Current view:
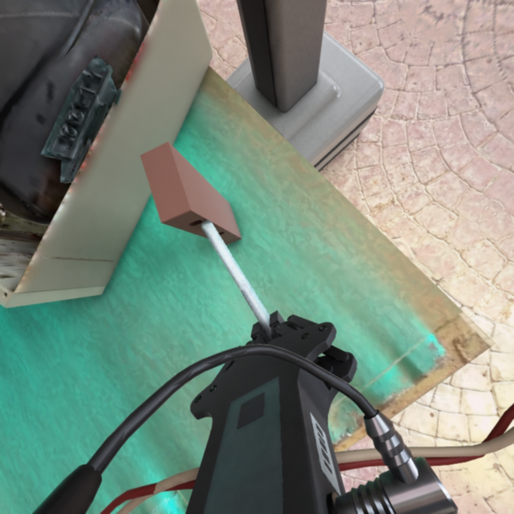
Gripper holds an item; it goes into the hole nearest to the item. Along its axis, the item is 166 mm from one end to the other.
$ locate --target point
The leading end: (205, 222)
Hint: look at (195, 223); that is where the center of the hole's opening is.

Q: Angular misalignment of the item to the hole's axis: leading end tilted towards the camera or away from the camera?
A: away

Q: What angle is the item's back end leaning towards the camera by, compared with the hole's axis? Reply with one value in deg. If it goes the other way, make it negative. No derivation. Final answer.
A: 2

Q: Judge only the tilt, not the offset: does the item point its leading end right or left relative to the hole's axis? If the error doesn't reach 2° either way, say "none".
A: left

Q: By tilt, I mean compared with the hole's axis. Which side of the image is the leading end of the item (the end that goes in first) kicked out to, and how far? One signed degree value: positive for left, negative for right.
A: 12°

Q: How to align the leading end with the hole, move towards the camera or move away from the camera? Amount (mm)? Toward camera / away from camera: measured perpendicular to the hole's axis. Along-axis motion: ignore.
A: Can't tell exactly from this view: probably between 5.0 mm towards and 6.0 mm away. A closer look or another angle would help.

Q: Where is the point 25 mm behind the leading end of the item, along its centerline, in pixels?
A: (220, 246)

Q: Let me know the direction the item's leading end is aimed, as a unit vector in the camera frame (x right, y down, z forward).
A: [-0.53, -0.84, 0.10]

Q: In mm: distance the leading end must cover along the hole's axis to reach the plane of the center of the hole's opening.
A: 1.5 mm

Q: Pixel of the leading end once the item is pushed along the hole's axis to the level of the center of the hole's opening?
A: (205, 221)

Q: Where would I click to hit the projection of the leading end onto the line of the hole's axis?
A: (196, 224)

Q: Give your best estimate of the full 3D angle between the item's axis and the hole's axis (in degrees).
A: 13
